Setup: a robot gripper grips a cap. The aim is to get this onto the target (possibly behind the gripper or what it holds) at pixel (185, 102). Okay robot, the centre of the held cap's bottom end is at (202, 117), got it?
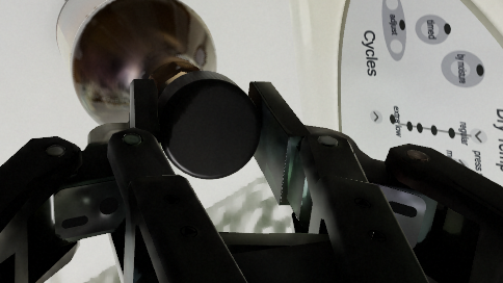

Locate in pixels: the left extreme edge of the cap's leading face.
(154, 118)
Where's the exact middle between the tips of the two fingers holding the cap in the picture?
(199, 105)
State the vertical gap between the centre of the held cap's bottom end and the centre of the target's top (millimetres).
18
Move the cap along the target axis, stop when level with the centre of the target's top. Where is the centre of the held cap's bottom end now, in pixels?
(184, 101)
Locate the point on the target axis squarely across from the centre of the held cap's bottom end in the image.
(202, 118)
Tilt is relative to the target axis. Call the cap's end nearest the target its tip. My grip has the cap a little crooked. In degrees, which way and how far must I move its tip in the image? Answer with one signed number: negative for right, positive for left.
10°
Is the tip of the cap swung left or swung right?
It's swung right.
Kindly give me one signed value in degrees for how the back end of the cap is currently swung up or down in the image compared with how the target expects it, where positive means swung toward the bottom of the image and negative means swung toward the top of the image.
-4°
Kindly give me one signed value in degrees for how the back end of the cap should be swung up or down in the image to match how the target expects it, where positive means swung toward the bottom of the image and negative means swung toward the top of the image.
+4°
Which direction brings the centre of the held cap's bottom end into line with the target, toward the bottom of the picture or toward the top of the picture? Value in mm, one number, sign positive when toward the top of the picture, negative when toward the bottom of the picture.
0
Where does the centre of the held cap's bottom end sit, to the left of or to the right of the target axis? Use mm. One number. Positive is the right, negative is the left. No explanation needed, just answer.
0
